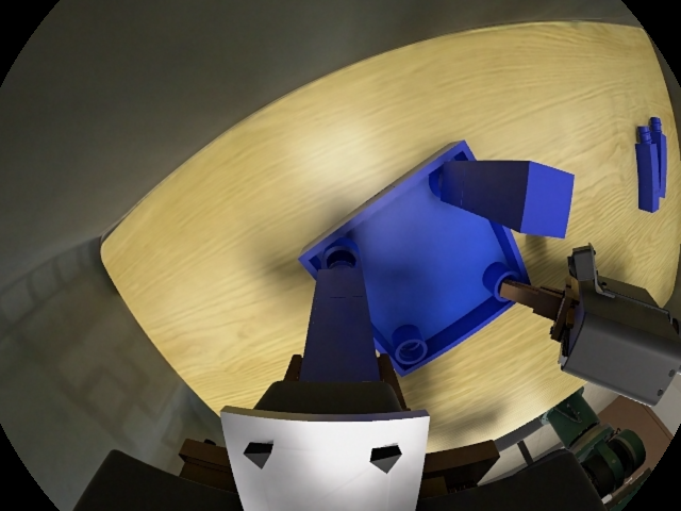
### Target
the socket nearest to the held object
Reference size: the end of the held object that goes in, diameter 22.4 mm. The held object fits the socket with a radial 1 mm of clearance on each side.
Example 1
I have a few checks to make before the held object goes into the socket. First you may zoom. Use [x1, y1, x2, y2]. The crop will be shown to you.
[270, 220, 380, 330]
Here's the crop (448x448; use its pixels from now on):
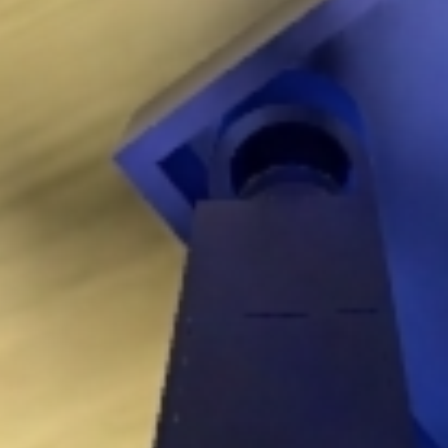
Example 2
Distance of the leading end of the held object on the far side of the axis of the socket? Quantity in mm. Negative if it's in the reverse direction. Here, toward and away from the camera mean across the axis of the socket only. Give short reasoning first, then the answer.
Leading end at (291, 211), socket at (290, 182)
Gap along the axis ≈ 1.7 mm
Pushed straight in, it lands at (291, 208)
Its miss has a component of 25.5 px to the far side
Scale that way ≈ 4.87 px/mm
Offset = 25.5 / 4.87 = 5.2 mm
Answer: +5.2
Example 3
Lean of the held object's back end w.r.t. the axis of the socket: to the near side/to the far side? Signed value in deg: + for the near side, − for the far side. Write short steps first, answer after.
If it were straight, the held object would be seen about 22° from end-on
It's seen about 26° from end-on
Its back end leans 26 - 22 = 4° to the far side, so its leading end points to the near side
Answer: -4
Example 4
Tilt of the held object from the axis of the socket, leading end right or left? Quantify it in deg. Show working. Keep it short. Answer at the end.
Leading end at (291, 211)
50 mm back along its center line: (291, 358)
If it were straight, that would be at (285, 339)
The difference has a component of 6.4 px right
At about 6.74 px/mm, that's 6.4 / 6.74 = 0.9 mm
Its back end leans asin(0.9 / 50) = 1° that way, so its leading end points left
Answer: left, 1 degree
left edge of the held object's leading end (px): (237, 209)
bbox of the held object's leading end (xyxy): [237, 162, 343, 258]
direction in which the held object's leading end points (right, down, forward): [0.00, -0.38, 0.92]
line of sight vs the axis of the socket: 21 degrees
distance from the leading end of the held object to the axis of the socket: 5.3 mm
